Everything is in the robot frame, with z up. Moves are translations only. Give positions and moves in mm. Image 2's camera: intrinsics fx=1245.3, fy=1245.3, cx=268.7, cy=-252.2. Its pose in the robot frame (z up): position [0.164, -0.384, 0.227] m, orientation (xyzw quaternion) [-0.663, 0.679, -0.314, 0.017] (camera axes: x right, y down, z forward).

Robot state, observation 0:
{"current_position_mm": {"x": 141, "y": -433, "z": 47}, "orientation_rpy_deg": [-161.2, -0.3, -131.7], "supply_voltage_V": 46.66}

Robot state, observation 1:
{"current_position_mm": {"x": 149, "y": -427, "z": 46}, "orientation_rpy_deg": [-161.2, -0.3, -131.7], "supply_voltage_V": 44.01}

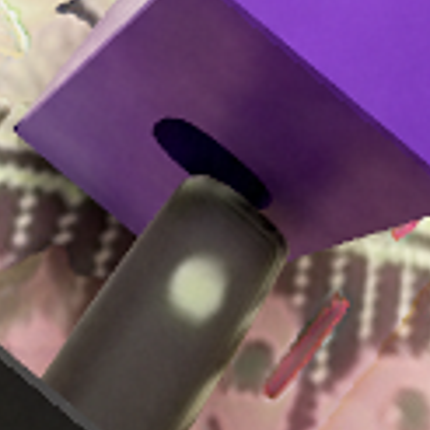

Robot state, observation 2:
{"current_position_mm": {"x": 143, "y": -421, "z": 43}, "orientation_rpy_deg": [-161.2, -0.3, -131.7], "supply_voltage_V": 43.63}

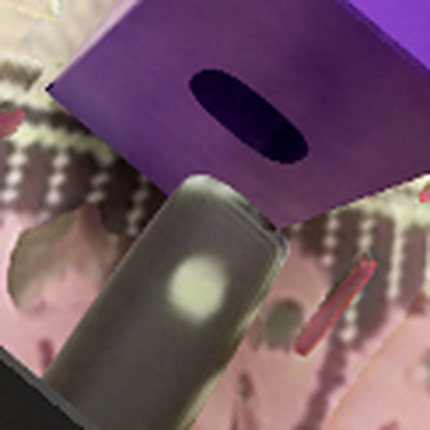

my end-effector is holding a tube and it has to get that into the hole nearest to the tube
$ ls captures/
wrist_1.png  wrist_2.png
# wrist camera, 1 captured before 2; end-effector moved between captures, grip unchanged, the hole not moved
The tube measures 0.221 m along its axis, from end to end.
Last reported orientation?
[-161.2, -0.3, -131.7]
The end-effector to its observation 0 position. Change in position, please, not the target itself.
{"x": -2, "y": -12, "z": 4}
